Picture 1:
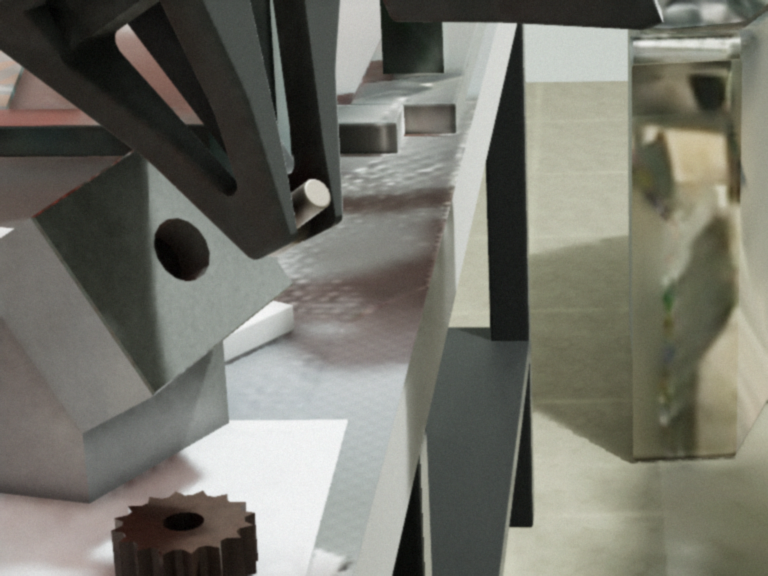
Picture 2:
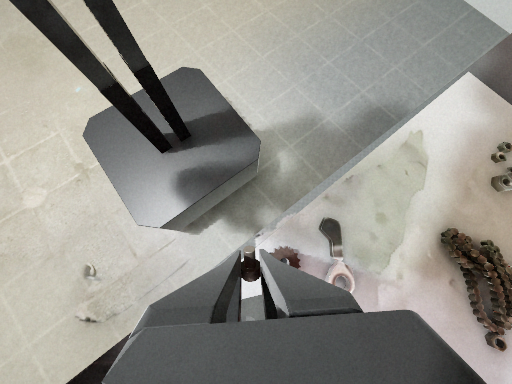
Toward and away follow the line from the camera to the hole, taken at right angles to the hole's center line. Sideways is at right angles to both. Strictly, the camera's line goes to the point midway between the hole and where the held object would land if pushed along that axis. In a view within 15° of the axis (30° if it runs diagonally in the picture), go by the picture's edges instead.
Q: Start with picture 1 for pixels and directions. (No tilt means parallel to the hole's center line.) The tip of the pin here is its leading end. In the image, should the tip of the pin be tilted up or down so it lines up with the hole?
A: up

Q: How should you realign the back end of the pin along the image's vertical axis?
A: Tilt it down

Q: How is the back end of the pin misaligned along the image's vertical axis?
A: Tilted up

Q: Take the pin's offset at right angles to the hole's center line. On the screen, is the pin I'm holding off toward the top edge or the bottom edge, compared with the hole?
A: bottom

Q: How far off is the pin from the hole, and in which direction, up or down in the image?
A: 6 mm down

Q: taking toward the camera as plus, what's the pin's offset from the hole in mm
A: +6 mm
